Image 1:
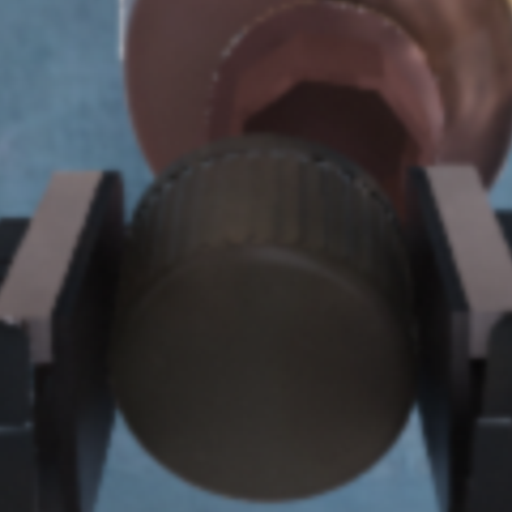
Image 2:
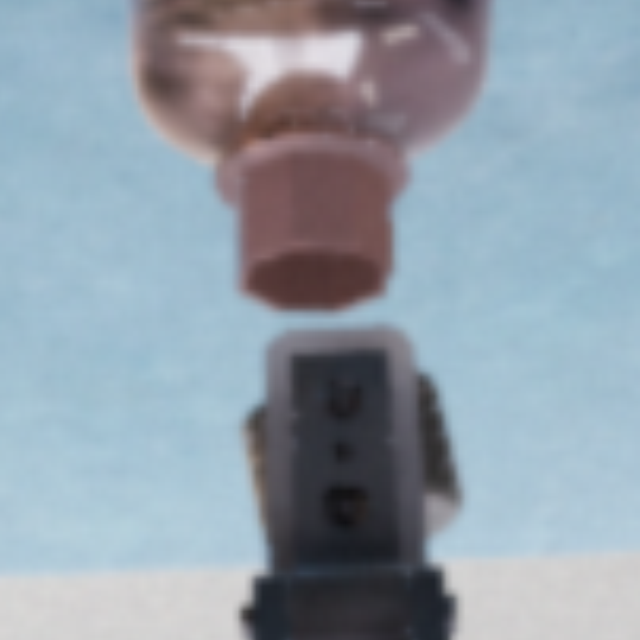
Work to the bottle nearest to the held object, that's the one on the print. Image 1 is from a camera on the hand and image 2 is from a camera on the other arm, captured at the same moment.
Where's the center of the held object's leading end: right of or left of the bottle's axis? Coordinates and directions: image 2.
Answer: right
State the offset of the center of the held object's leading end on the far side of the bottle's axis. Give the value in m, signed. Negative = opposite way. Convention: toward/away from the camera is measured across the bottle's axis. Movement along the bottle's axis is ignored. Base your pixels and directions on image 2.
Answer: 0.0067
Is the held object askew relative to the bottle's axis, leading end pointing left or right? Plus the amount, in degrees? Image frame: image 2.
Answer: 10.6° left
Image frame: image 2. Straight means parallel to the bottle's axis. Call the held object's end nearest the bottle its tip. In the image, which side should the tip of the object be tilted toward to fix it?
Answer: Right
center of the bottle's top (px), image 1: (326, 169)
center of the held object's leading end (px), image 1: (266, 263)
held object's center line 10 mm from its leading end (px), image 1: (265, 321)
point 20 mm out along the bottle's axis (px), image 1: (331, 235)
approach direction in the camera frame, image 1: [0.01, -0.25, 0.97]
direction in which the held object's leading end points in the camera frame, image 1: [0.01, -0.42, 0.91]
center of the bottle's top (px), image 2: (314, 280)
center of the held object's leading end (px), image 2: (339, 411)
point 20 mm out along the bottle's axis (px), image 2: (316, 398)
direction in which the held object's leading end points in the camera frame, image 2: [-0.23, -0.82, 0.52]
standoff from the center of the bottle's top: 0.0192 m
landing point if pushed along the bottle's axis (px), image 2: (336, 299)
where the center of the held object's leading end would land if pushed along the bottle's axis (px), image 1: (269, 197)
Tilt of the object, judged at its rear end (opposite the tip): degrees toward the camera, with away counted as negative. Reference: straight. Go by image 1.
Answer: -10.6°
